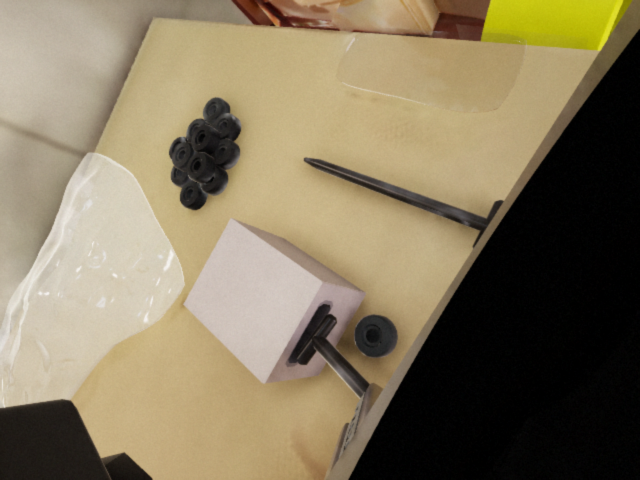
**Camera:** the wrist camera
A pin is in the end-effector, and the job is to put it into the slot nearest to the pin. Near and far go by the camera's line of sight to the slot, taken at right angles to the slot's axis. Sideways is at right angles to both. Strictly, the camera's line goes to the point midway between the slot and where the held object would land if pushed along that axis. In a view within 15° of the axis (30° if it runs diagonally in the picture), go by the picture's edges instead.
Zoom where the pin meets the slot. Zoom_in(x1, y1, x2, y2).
zoom_in(260, 270, 430, 440)
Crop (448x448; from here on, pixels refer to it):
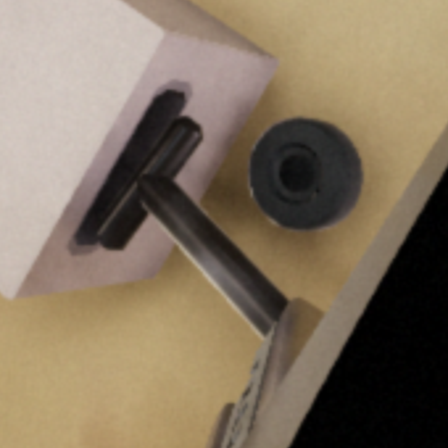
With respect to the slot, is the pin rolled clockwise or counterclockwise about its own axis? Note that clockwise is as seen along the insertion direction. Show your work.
Across its leading end, its midline runs from (95, 233) to (183, 110)
Matched to the slot, that would run from (101, 235) to (178, 108)
So it's rolled about 7° clockwise
=> clockwise
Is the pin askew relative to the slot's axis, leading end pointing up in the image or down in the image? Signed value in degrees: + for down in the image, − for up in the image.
-6
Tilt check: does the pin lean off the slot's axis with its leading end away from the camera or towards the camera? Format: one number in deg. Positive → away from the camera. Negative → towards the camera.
14
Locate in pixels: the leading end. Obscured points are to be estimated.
(139, 172)
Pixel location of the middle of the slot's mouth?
(131, 168)
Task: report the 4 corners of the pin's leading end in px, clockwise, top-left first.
(173, 105), (193, 116), (106, 237), (84, 229)
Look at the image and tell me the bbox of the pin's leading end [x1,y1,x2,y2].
[84, 105, 193, 237]
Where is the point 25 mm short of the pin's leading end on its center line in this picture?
(258, 300)
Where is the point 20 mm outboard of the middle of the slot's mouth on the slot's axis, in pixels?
(249, 264)
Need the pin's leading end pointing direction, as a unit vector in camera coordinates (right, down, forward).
[-0.55, -0.40, 0.74]
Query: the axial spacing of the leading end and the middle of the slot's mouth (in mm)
1.1 mm
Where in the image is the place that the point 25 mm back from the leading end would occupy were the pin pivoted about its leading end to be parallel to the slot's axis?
(291, 295)
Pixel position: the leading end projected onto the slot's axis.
(137, 173)
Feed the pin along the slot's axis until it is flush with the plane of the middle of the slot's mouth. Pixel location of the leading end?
(133, 167)
